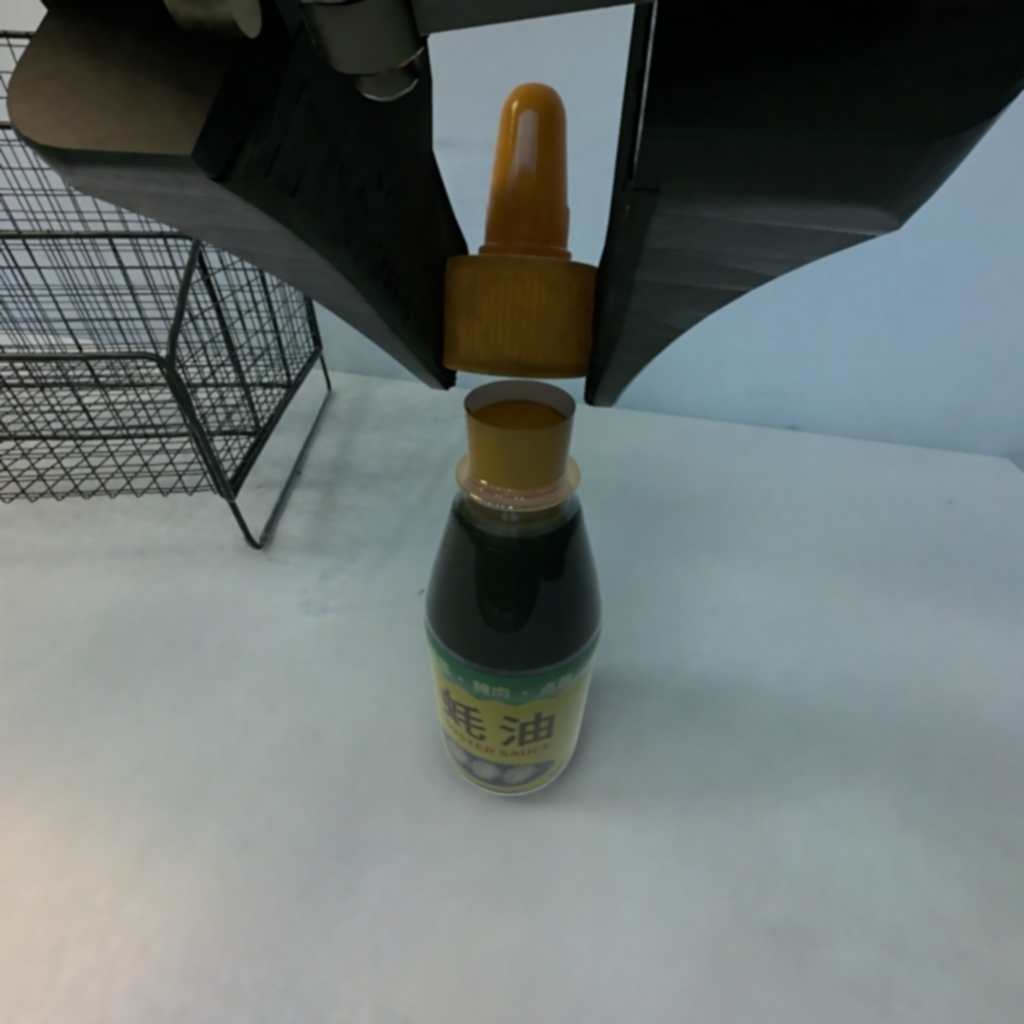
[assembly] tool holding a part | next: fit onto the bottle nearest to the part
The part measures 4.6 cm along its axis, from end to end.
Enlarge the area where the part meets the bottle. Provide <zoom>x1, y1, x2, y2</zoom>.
<zoom>190, 20, 780, 610</zoom>
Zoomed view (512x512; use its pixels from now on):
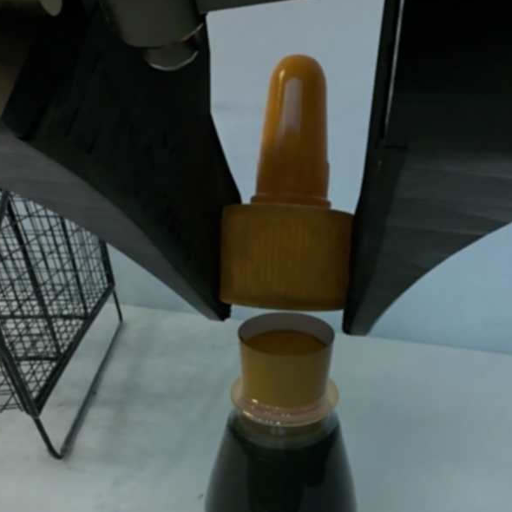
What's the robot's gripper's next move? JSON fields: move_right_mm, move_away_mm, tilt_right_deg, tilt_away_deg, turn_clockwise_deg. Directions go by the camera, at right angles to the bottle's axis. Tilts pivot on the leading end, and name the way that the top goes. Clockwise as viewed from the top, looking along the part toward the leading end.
{"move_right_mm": 0.7, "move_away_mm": 3.2, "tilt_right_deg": -2, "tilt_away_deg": -16, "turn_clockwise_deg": 0}
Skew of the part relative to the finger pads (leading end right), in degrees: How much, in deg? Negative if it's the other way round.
1
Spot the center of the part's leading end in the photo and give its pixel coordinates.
(284, 302)
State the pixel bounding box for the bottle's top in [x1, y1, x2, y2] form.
[237, 311, 335, 356]
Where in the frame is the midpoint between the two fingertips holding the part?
(292, 289)
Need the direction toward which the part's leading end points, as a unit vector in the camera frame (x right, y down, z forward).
[-0.06, 0.92, 0.39]
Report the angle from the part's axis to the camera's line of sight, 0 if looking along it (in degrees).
84
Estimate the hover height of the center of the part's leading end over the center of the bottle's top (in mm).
9.2
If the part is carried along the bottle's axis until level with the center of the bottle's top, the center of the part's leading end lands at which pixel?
(283, 337)
